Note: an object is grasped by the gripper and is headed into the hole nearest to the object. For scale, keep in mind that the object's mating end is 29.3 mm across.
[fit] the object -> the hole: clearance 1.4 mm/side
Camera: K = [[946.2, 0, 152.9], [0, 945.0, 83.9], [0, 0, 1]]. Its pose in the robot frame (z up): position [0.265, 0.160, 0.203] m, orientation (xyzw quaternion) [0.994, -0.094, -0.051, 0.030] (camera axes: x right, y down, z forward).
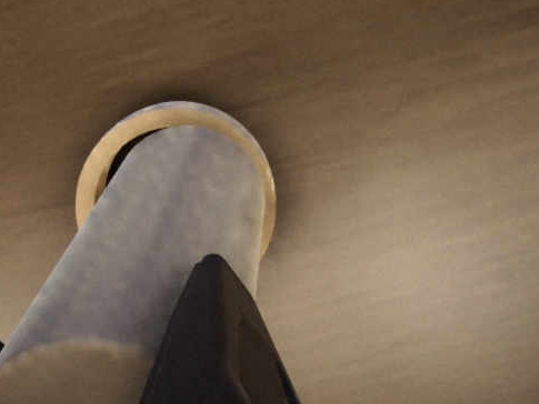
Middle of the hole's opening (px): [174, 207]
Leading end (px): [189, 197]
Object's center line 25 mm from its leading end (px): [173, 244]
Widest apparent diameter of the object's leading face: 151 px
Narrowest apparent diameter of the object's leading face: 141 px
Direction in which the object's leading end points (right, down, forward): [0.14, -0.20, 0.97]
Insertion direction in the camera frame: [0.10, -0.07, 0.99]
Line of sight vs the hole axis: 12°

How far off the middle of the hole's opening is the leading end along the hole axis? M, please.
Hard to tell when looking along the axis: roughly 0.0000 to 0.0140 m. A look from the side would help.
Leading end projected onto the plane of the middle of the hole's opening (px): [190, 192]
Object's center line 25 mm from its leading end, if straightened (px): [180, 225]

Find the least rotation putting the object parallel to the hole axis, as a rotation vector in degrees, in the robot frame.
[-7, 4, 0]

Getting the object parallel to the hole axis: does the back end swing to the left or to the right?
Right

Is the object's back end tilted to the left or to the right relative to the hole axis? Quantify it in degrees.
3° left

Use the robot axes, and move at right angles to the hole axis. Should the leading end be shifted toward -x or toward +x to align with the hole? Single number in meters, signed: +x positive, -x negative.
-0.0039

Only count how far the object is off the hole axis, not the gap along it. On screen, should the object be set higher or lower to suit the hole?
lower

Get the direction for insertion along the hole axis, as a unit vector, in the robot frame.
[0.00, 0.00, -1.00]

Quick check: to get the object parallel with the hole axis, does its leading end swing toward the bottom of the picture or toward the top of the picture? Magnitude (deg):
8° down

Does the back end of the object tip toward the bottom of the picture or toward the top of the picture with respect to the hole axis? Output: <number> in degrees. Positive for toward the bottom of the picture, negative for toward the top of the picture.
8

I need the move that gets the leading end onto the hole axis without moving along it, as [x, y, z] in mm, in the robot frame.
[-3.9, -2.5, 0.0]

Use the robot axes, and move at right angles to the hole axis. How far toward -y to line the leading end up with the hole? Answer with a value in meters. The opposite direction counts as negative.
0.0025
